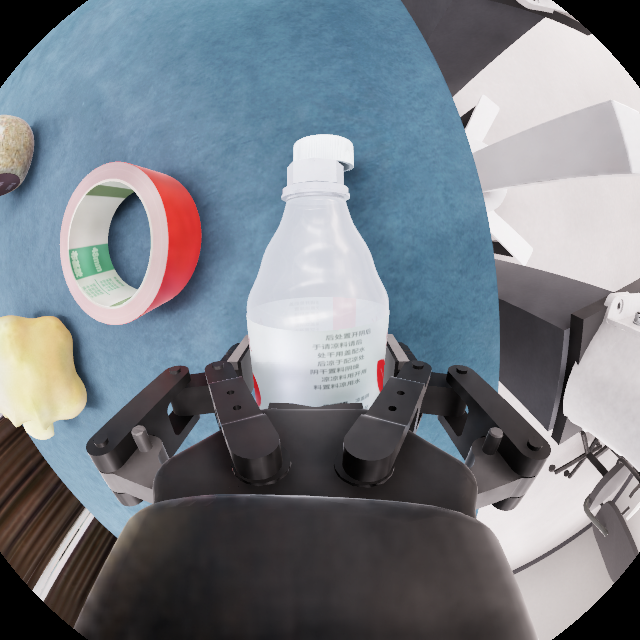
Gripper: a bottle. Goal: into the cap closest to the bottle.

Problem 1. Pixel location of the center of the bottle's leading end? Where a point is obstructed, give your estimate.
(315, 166)
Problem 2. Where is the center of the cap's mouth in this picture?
(323, 167)
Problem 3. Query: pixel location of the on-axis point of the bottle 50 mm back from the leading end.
(316, 269)
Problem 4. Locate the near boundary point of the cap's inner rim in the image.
(323, 160)
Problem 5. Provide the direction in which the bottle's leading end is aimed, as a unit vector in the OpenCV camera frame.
[-0.02, -0.97, -0.26]
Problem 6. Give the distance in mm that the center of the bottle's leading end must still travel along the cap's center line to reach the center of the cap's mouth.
3.1 mm
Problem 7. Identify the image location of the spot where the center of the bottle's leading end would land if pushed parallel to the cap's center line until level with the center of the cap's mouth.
(315, 160)
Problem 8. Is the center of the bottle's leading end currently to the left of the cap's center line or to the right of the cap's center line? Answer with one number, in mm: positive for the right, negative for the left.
-4.2
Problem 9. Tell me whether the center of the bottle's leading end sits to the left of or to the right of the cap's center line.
Left
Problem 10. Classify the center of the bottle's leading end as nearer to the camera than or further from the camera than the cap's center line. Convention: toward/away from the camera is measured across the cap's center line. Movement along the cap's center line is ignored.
Nearer
